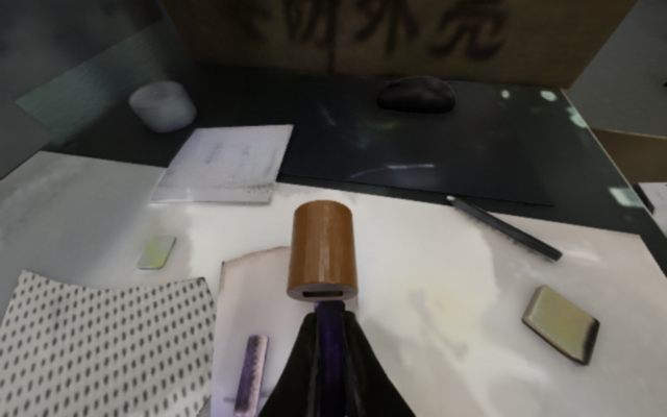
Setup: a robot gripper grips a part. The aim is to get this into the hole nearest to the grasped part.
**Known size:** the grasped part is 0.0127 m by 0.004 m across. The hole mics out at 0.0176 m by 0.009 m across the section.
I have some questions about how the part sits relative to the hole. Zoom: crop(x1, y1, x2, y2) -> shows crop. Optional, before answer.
crop(220, 227, 410, 417)
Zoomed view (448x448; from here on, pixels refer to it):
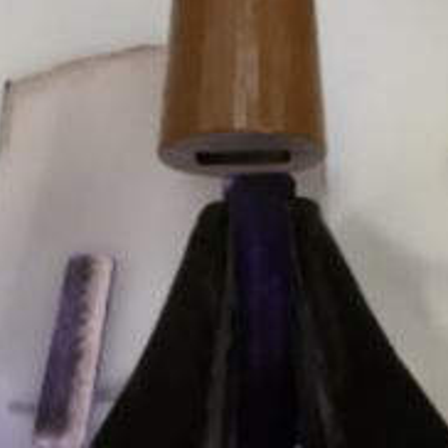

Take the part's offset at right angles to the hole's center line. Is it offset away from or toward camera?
Toward

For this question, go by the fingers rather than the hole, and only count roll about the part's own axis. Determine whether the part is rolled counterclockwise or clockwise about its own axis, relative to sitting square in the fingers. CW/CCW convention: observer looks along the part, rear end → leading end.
Clockwise

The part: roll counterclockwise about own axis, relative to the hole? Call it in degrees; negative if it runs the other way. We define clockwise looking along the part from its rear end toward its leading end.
-7

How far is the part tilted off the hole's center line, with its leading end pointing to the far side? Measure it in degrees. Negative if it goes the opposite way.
-16

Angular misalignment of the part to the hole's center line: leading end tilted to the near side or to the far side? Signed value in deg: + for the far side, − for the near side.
-16

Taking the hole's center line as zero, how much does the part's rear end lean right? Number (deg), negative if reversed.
2
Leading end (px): [258, 173]
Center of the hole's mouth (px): [243, 158]
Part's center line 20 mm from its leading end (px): [262, 303]
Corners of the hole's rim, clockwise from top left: [193, 152], [291, 150], [289, 163], [197, 165]
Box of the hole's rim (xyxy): [193, 150, 291, 165]
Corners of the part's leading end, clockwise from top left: [222, 174], [291, 170], [295, 171], [224, 175]
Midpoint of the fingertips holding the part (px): [260, 225]
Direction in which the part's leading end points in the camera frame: [-0.04, -0.94, 0.34]
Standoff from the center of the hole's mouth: 3.6 mm
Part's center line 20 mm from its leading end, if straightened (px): [260, 307]
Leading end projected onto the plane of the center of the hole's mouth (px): [258, 152]
